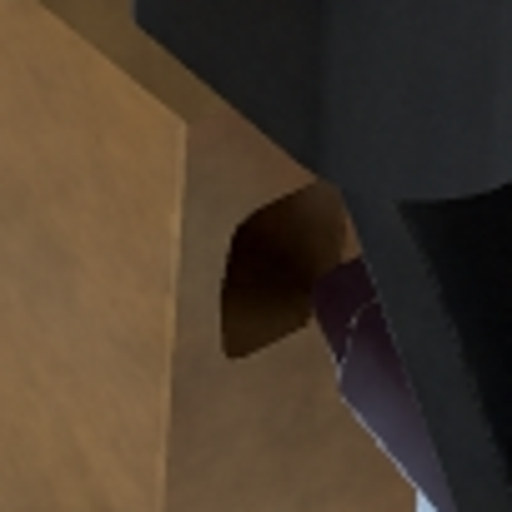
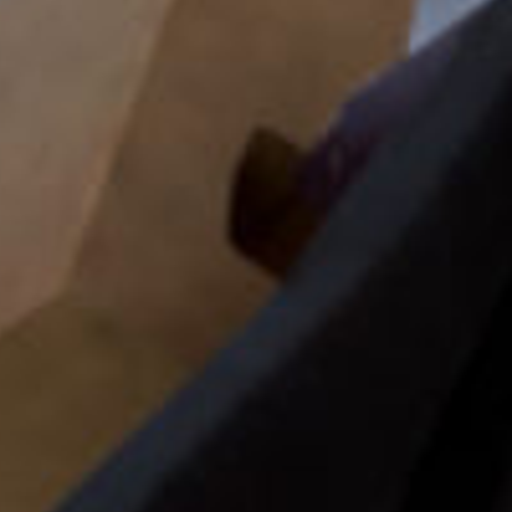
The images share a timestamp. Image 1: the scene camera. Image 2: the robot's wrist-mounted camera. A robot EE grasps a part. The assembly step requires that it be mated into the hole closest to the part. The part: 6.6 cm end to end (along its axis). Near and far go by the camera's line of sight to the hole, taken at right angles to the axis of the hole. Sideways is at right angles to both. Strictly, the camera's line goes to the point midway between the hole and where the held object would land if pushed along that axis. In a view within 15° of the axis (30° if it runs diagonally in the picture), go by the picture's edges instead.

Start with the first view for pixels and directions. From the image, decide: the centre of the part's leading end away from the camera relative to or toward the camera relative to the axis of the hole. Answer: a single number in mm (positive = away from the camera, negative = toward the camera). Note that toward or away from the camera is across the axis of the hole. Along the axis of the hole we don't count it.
-0.9

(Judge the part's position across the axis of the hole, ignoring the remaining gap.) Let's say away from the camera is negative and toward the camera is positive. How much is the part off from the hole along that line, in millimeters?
+0.9 mm

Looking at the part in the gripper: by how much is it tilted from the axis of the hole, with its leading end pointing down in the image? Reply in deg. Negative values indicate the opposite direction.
-9

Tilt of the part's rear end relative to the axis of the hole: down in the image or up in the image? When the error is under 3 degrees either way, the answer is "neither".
down
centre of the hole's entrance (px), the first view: (283, 268)
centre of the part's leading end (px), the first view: (343, 283)
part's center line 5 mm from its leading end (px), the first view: (388, 336)
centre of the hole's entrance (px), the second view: (287, 209)
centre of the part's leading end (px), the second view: (318, 193)
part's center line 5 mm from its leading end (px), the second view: (369, 159)
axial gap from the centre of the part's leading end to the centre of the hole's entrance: 4.8 mm
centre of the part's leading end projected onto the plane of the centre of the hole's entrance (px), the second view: (275, 222)
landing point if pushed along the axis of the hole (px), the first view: (294, 243)
